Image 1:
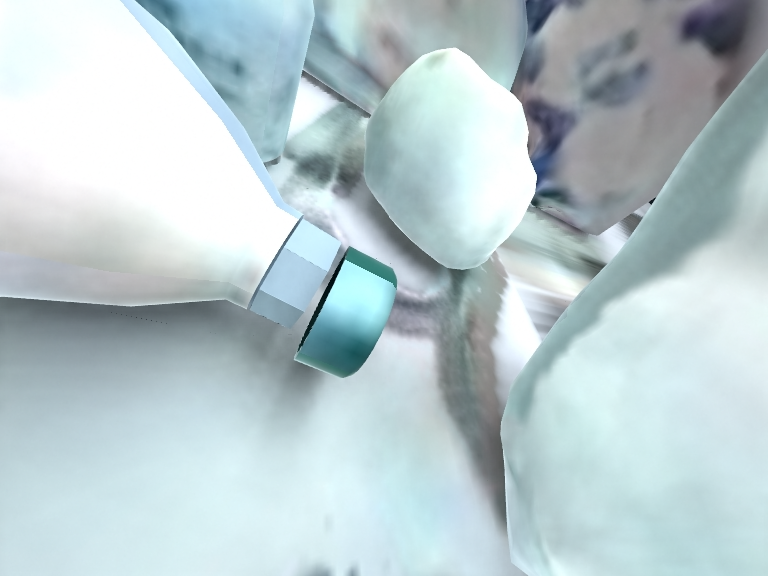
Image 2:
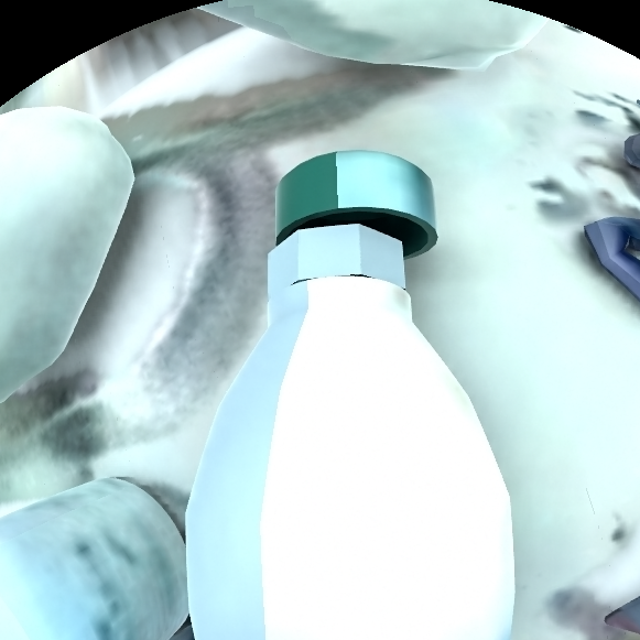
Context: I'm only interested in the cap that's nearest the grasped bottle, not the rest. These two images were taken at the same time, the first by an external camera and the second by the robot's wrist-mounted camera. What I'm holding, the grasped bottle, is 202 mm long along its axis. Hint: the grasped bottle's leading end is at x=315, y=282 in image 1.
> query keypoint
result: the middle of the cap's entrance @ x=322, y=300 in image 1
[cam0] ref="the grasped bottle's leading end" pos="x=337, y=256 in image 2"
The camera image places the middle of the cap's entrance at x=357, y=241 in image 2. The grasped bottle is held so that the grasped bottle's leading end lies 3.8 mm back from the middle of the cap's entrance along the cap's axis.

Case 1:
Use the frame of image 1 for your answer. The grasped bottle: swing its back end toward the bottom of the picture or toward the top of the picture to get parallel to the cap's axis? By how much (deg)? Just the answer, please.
Down, 3°
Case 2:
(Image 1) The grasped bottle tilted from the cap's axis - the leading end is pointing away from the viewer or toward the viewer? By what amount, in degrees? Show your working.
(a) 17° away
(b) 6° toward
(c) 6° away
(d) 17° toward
Leading end at x=315, y=282
50 mm back along its center line: x=118, y=175
If it were straight, that would be at x=124, y=192
The difference has a component of 15.7 px toward the viewer
At about 3.26 px/mm, that's 15.7 / 3.26 = 4.8 mm
Its back end leans asin(4.8 / 50) = 6° that way, so its leading end points away from the viewer
Answer: c
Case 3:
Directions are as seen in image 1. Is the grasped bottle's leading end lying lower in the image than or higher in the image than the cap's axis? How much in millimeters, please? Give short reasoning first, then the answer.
Leading end at x=315, y=282, cap at x=322, y=300
Gap along the axis ≈ 3.8 mm
Pushed straight in, it lands at x=327, y=288
Its miss has a component of 13.8 px toward the top of the picture
Scale that way ≈ 3.58 px/mm
Offset = 13.8 / 3.58 = 3.9 mm
Answer: Higher, 3.9 mm
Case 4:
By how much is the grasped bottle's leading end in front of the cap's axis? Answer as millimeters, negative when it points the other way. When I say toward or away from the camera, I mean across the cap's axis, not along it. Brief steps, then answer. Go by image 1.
Image 1: leading end at x=315, y=282, cap at x=322, y=300
Image 2: leading end at x=337, y=256, cap at x=357, y=241
Let g be the gap along the axis, d the offset away from image 1's camera, and s the offset downward in image 1
s ≈ -3.9 mm
In image 1 it looks 3.9 mm out along the axis: 1.0 g + 0.04 d = 3.9
In image 2 it looks -4.3 mm across the axis (right is positive): -0.53 d + 0.85 s = -4.3
Solving: g = 3.8 mm, d = 1.9 mm
Answer: -1.9
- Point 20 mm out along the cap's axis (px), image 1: x=251, y=268
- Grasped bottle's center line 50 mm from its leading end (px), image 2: x=346, y=484
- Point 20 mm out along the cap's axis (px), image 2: x=360, y=325
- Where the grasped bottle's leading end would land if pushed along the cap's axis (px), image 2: x=336, y=241
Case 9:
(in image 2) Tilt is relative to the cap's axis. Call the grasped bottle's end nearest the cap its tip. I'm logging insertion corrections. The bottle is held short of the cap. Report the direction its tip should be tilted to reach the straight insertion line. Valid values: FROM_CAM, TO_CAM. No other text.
TO_CAM
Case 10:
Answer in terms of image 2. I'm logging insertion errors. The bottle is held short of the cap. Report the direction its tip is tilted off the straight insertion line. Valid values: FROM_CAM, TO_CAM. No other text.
FROM_CAM
